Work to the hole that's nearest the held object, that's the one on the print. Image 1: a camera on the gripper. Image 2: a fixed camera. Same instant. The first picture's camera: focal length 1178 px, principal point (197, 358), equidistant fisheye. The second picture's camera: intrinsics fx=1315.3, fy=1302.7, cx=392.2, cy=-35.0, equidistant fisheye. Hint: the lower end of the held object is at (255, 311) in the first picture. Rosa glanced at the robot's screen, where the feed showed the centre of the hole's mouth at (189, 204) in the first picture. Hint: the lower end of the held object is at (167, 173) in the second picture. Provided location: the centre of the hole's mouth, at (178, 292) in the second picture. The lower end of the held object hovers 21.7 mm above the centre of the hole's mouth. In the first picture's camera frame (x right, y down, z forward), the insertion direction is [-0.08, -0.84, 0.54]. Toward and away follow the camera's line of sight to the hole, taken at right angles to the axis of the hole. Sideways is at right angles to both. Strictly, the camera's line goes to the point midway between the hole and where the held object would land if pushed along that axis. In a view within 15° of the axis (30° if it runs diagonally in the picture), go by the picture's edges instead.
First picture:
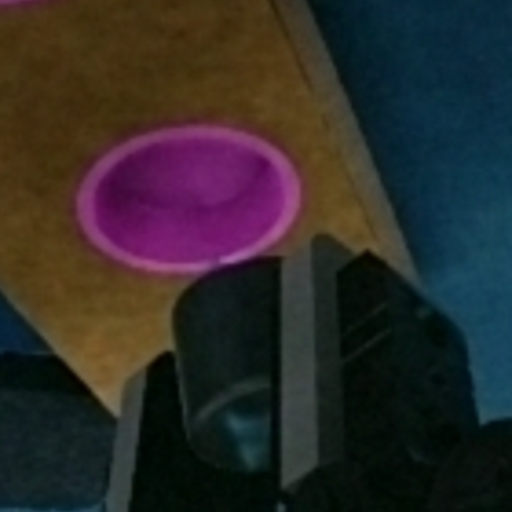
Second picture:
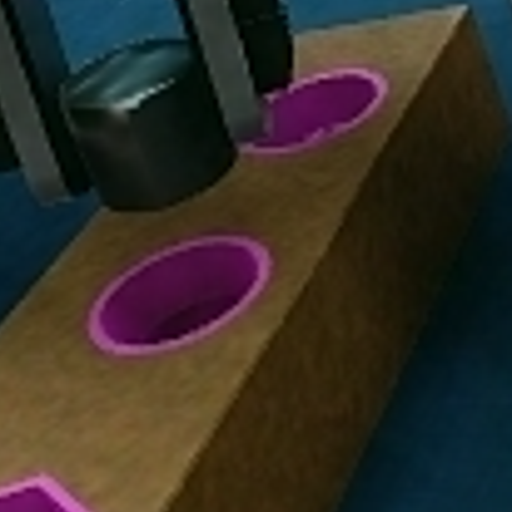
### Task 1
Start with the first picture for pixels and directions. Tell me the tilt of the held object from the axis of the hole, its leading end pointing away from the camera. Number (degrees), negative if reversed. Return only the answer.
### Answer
1
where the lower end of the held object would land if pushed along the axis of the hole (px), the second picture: (220, 287)
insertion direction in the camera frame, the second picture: [0.32, 0.89, 0.32]
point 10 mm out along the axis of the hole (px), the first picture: (194, 259)
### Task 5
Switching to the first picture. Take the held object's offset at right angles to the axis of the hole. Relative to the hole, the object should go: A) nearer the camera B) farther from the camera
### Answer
B
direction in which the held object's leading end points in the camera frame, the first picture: [-0.13, -0.82, 0.56]
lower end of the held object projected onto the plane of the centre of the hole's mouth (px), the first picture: (239, 185)
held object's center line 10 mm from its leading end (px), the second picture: (145, 116)
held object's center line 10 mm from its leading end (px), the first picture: (268, 375)
